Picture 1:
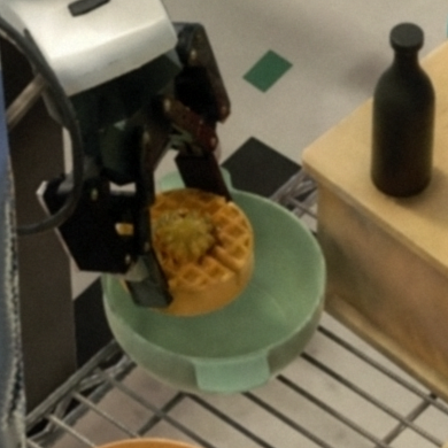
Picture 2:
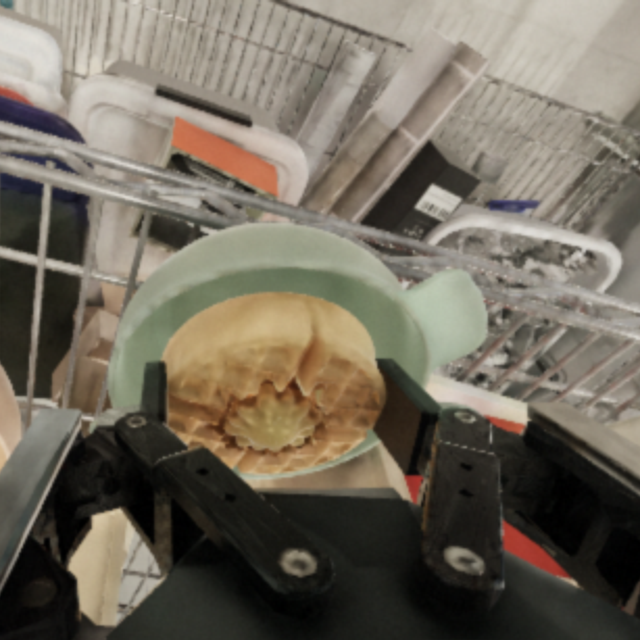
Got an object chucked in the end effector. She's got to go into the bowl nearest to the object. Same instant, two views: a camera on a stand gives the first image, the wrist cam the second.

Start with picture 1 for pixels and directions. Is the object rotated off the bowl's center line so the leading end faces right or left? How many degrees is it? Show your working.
Leading end at [185, 264]
30 mm back along its center line: [185, 227]
If it were straight, that would be at [184, 227]
The difference has a component of 0.7 px right
At about 1.91 px/mm, that's 0.7 / 1.91 = 0.4 mm
Its back end leans asin(0.4 / 30) = 1° that way, so its leading end points left
Answer: 1° left
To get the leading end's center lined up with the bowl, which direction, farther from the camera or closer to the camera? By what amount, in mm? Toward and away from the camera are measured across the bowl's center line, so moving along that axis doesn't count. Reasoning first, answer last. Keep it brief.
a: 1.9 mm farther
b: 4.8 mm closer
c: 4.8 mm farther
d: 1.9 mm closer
Picture 1: leading end at [185, 264], bowl at [213, 274]
Picture 2: leading end at [264, 369], bowl at [263, 395]
Let g be the gap along the axis, d the offset away from picture 1's camera, and s the offset to the right in picture 1
s ≈ -15.0 mm
In picture 1 it looks 4.8 mm out along the axis: 0.64 g + 0.76 d = 4.8
In picture 2 it looks -8.8 mm out along the axis: 0.76 g - 0.15 d + 0.63 s = -8.8
Solving: g = 1.8 mm, d = 4.8 mm
Answer: b
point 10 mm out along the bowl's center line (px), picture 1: [213, 261]
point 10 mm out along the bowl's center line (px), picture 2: [266, 415]
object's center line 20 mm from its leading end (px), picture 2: [270, 414]
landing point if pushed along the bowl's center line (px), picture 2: [263, 366]
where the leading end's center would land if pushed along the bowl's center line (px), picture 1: [185, 267]
